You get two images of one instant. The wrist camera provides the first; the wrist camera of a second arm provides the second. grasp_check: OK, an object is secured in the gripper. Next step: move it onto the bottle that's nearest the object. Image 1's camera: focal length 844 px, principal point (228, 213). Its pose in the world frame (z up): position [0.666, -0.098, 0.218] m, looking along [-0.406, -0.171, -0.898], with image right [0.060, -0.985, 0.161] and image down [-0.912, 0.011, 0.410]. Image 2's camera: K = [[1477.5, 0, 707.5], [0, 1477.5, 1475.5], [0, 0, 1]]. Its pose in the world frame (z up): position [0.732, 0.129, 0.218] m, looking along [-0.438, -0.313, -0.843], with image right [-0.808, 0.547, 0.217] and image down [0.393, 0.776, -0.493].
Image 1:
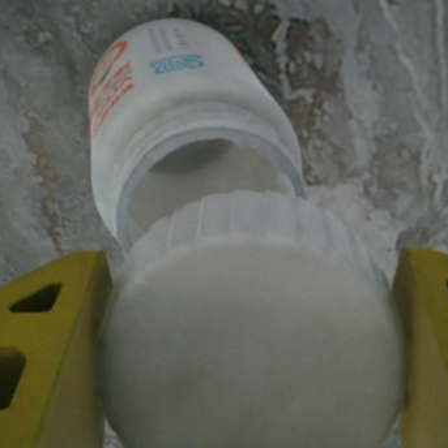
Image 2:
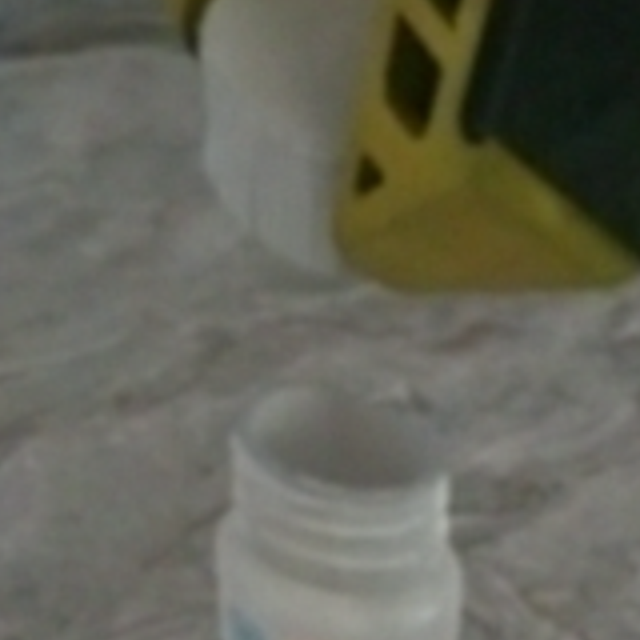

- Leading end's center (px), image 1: (250, 323)
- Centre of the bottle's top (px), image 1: (213, 219)
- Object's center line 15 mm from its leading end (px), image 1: (250, 377)
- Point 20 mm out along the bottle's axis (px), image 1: (231, 270)
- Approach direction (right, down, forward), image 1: [-0.16, -0.41, 0.90]
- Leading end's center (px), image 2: (348, 184)
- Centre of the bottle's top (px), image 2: (342, 437)
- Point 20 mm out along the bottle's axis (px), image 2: (343, 300)
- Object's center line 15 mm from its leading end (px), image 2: (352, 66)
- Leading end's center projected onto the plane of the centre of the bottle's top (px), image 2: (345, 435)
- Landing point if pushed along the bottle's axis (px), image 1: (215, 223)
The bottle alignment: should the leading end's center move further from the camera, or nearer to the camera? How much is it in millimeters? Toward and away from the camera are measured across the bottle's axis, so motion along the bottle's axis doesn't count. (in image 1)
Nearer, 1 mm
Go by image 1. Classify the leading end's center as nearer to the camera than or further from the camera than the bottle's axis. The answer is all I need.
Further
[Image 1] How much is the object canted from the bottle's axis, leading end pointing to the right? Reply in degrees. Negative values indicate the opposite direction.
+8.7
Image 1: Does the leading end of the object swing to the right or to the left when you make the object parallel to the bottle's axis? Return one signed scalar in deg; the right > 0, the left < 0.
-8.7
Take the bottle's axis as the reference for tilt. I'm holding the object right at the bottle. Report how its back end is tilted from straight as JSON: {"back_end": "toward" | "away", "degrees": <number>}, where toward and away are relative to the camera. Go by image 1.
{"back_end": "toward", "degrees": 7.6}
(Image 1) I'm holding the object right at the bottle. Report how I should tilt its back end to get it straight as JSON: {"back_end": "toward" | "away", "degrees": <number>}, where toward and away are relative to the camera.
{"back_end": "away", "degrees": 7.6}
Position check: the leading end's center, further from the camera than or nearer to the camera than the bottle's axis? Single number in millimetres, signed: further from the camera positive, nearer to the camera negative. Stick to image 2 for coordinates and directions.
+1
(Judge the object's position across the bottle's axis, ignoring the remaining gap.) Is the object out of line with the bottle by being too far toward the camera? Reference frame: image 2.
No
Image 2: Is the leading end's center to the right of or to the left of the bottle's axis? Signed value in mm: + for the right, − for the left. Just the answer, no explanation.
+1
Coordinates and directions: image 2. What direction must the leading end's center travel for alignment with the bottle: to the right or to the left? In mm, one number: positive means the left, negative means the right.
+1
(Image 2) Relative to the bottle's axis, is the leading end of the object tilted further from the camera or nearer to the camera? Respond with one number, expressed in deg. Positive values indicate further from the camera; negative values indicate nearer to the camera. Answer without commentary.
+11.4
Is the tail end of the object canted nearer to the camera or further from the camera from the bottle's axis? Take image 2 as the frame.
Nearer
